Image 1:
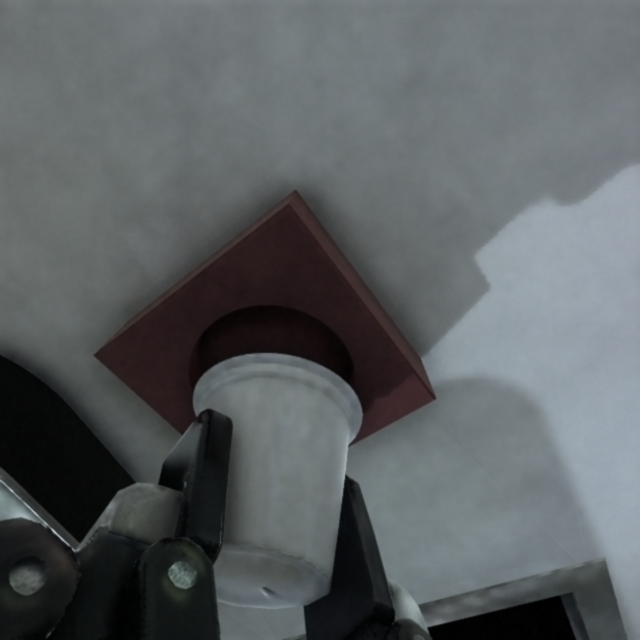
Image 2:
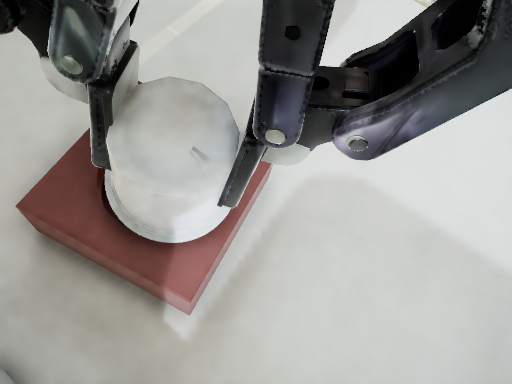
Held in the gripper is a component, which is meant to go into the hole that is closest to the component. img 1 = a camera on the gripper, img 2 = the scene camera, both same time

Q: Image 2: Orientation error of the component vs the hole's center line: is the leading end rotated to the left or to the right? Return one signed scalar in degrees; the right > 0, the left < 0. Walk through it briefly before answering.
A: Leading end at x=173, y=178
30 mm back along its center line: x=174, y=153
If it were straight, that would be at x=170, y=133
The difference has a component of 2.1 px to the right
At about 3.16 px/mm, that's 2.1 / 3.16 = 0.7 mm
Its tail end leans asin(0.7 / 30) = 1° that way, so its leading end points to the left
So: -1
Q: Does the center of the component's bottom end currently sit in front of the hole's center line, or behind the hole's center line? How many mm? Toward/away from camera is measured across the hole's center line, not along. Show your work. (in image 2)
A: Image 2: leading end at x=173, y=178, hole at x=162, y=176
Image 1: leading end at x=278, y=410, hole at x=271, y=381
Let g be the gap along the axis, d the offset away from image 2's camera, and s the offset to the right in image 2
s ≈ 4.1 mm
In image 2 it looks -1.4 mm out along the axis: 0.5 g + 0.87 d - 0.02 s = -1.4
In image 1 it looks 8.3 mm out along the axis: 0.57 g - 0.82 d + 0.05 s = 8.3
Solving: g = 6.6 mm, d = -5.3 mm
So: in front, 5.3 mm
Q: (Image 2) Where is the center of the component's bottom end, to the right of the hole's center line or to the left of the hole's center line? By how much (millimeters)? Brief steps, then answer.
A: Leading end at x=173, y=178, hole at x=162, y=176
Gap along the axis ≈ 6.6 mm
Pushed straight in, it lands at x=174, y=186
Its miss has a component of 10.2 px to the right
Scale that way ≈ 2.5 px/mm
Offset = 10.2 / 2.5 = 4.1 mm
So: right, 4.1 mm
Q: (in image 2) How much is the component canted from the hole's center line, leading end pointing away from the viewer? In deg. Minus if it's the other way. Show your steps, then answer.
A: If it were straight, the component would be seen about 29° from end-on
It's seen about 16° from end-on
Its tail end leans 29 - 16 = 13° toward the viewer, so its leading end points away from the viewer
So: 13
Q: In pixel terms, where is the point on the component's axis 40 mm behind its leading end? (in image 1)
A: x=252, y=551
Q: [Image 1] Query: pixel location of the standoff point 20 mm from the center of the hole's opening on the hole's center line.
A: x=262, y=423
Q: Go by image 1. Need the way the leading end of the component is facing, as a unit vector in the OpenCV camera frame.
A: [0.07, -0.63, 0.77]
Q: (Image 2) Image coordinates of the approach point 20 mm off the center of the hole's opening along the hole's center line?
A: x=160, y=149
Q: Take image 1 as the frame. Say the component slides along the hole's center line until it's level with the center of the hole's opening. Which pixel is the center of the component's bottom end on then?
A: x=280, y=397
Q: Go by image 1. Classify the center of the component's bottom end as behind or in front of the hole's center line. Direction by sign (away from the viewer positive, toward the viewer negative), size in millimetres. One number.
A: 5.6
